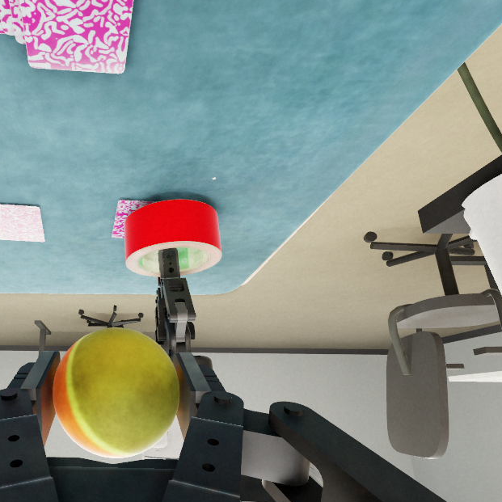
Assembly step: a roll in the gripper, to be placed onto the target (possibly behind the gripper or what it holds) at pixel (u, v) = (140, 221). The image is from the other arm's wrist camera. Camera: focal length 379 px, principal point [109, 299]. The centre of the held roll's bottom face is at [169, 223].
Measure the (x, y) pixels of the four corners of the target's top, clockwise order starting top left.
[118, 199], [174, 202], [158, 239], [112, 237]
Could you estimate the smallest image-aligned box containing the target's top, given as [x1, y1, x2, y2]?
[112, 199, 174, 239]
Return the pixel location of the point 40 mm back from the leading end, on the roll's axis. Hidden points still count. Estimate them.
[172, 257]
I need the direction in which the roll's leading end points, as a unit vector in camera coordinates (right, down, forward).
[-0.03, -0.96, 0.27]
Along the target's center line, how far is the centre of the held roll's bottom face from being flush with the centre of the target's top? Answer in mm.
7.0 mm
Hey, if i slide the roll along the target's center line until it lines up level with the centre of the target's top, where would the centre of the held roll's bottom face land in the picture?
[169, 217]
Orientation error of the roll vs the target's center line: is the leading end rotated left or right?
Left
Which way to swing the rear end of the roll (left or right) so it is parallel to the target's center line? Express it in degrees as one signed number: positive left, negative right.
2.3
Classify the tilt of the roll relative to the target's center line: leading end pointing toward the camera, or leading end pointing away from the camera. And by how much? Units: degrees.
Toward, 1.0°
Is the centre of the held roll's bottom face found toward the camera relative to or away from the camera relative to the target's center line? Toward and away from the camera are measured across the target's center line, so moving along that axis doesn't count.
Toward
